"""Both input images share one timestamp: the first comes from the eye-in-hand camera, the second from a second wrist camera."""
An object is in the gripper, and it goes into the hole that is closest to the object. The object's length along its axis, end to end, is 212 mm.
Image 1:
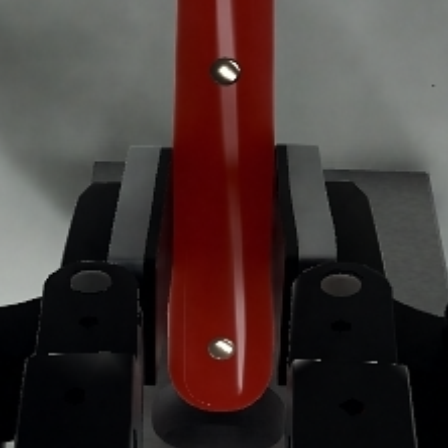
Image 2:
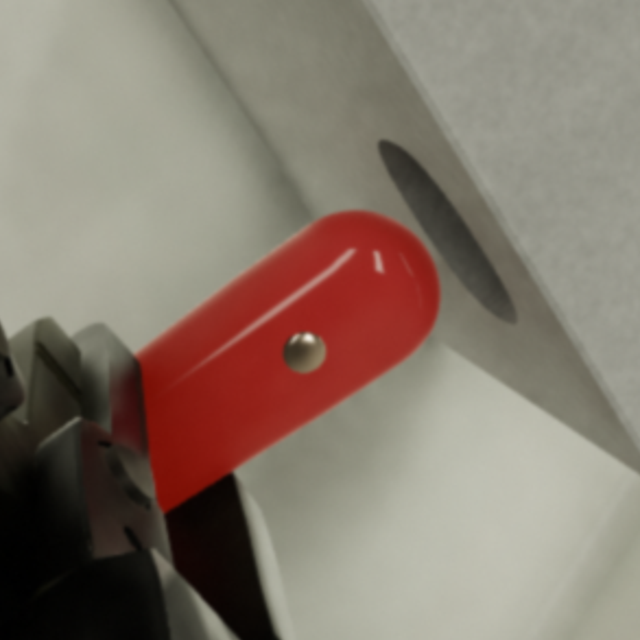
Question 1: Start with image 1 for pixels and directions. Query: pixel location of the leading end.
(219, 403)

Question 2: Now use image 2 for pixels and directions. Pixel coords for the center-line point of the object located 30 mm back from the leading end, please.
(197, 402)

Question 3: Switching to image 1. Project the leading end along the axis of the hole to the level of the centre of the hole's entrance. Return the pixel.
(219, 413)

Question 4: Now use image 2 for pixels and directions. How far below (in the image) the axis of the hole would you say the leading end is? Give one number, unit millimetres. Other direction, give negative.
0

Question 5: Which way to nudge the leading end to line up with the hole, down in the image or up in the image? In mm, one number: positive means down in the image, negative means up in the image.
0

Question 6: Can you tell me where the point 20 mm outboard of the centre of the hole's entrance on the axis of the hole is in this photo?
(294, 345)

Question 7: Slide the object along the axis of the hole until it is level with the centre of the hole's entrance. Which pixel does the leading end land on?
(445, 231)

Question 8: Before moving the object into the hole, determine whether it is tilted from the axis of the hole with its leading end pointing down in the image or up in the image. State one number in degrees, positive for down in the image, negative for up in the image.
2

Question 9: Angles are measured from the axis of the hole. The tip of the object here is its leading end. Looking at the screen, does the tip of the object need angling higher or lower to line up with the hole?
Higher

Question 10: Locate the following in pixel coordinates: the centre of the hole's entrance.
(447, 232)

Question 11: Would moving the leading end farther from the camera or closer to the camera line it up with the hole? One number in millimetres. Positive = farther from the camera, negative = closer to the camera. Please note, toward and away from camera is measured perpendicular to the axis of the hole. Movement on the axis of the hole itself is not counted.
0

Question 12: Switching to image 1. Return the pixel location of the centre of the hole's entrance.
(218, 414)

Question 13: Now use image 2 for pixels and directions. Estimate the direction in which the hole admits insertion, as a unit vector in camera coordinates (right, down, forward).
[0.80, -0.59, -0.07]

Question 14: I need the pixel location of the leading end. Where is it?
(425, 246)

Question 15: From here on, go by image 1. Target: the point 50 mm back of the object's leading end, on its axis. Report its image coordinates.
(223, 154)

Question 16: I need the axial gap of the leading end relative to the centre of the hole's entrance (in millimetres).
3 mm

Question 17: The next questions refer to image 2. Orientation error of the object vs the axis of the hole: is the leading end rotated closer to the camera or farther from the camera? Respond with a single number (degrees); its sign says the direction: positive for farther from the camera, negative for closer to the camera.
-10

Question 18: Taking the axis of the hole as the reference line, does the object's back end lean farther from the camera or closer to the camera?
farther

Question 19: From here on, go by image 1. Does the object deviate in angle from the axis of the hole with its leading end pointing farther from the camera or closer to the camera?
closer

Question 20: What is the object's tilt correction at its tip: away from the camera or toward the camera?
The tip needs 10° away from the camera.
